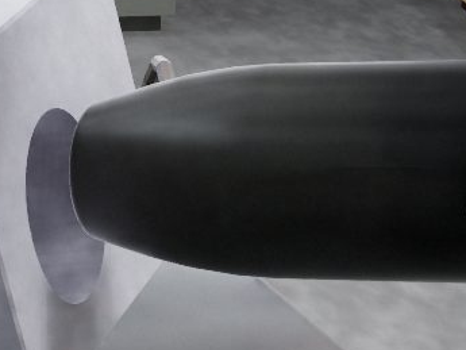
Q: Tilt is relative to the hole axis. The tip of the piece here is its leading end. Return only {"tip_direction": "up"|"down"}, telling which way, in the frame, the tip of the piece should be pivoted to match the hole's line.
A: {"tip_direction": "down"}

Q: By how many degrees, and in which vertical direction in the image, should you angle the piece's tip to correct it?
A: 6° down

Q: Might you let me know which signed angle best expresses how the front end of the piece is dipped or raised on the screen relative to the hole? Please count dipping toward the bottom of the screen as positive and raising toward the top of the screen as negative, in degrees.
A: -6°

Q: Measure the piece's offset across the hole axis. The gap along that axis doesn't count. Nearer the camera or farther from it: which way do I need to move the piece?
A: Nearer the camera.

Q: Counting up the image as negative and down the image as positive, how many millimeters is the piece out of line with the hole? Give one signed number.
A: -6.1 mm

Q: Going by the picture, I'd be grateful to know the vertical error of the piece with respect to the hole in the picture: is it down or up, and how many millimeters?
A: Up, 6.1 mm

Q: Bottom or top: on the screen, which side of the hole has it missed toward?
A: top
